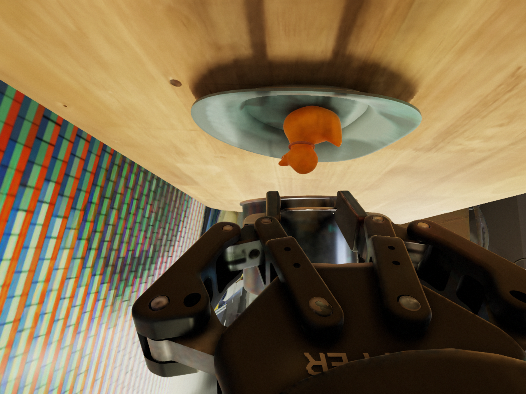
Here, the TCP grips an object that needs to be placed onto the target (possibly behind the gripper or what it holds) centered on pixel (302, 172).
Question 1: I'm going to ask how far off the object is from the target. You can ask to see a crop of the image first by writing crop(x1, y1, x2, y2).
crop(240, 110, 430, 300)
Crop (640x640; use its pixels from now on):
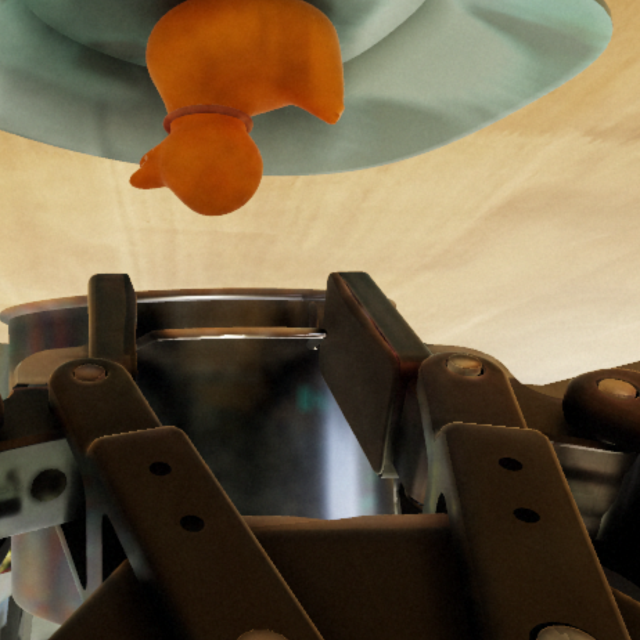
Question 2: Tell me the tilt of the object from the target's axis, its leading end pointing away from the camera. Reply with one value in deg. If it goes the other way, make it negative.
-6
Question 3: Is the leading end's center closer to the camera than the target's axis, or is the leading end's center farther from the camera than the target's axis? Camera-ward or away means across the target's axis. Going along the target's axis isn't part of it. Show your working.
Leading end at (191, 310), target at (211, 209)
Gap along the axis ≈ 23.0 mm
Pushed straight on, it lands at (197, 222)
Its miss has a component of 13.5 px farther from the camera
Scale that way ≈ 1.2 px/mm
Offset = 13.5 / 1.2 = 11.2 mm
Answer: farther
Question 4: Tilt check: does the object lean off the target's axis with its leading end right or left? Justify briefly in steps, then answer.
Leading end at (191, 310)
30 mm back along its center line: (195, 432)
If it were straight, that would be at (183, 431)
The difference has a component of 11.8 px right
At about 4.15 px/mm, that's 11.8 / 4.15 = 2.8 mm
Its rear end leans asin(2.8 / 30) = 5° that way, so its leading end points left
Answer: left
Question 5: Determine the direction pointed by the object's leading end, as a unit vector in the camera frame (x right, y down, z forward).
[-0.02, -0.99, 0.12]
